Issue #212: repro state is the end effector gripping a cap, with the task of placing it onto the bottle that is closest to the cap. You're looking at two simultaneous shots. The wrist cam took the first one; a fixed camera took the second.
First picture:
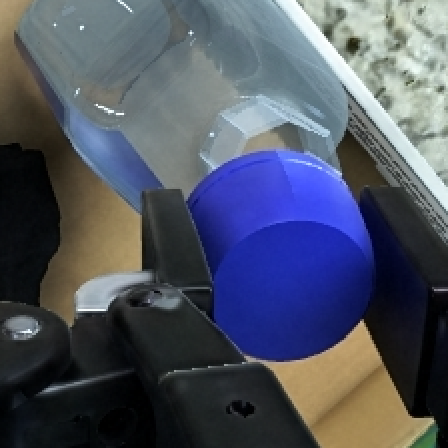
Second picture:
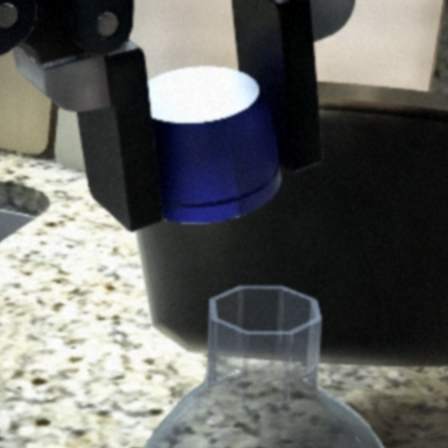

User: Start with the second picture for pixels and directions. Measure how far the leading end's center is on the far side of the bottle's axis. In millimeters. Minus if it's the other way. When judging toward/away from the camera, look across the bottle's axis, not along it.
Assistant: -7

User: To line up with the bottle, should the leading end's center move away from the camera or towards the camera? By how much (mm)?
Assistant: 7 mm away

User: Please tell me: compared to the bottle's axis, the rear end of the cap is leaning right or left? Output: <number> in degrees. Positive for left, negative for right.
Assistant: +5.5

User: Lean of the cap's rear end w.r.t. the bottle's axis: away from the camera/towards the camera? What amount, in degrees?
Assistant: 9.1° towards

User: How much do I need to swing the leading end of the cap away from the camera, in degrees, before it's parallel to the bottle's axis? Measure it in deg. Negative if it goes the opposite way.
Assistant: -9.1
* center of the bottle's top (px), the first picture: [283, 175]
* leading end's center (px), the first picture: [265, 231]
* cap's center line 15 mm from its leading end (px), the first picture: [283, 272]
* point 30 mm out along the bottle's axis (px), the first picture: [344, 225]
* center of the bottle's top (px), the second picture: [264, 309]
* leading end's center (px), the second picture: [205, 187]
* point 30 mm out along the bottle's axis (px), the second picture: [270, 182]
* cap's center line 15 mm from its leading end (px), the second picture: [199, 122]
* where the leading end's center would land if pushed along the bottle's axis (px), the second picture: [202, 321]
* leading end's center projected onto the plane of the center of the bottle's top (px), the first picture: [212, 178]

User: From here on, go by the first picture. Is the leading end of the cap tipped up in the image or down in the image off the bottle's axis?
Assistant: up
